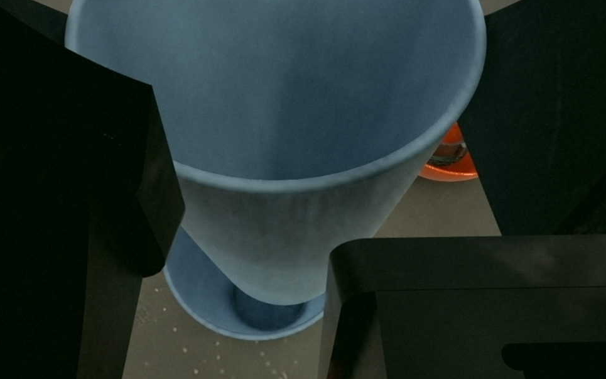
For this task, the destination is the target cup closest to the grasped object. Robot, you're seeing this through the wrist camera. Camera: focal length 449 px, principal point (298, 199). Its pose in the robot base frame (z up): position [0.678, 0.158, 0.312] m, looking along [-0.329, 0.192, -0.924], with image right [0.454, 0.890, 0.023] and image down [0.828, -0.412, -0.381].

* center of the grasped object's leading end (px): (285, 240)
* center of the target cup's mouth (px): (259, 236)
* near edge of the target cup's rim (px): (268, 333)
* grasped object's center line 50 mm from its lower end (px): (283, 183)
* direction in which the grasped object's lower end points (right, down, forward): [-0.01, 0.46, 0.89]
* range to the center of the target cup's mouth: 19.6 cm
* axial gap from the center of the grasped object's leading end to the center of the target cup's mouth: 4 mm
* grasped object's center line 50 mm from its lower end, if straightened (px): (284, 194)

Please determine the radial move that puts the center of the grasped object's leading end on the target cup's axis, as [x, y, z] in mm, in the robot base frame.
[-7.6, -8.4, 0.0]

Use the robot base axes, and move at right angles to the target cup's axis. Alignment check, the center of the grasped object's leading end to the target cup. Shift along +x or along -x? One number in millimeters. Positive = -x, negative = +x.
8

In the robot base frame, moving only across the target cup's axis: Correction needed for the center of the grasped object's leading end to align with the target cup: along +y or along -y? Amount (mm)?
-y, 8 mm

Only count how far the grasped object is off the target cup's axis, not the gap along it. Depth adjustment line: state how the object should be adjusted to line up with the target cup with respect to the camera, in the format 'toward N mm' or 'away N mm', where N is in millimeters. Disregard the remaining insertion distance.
away 4 mm

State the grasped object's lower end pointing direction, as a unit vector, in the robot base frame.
[0.08, -0.03, -1.00]

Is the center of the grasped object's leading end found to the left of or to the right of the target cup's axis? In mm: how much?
right, 10 mm

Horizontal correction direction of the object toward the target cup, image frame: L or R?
L

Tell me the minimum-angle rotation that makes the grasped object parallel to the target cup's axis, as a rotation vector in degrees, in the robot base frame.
[2, 4, 0]

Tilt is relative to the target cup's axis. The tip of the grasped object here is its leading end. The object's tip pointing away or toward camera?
toward

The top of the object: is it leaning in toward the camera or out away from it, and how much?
Out away from the camera, 5 degrees
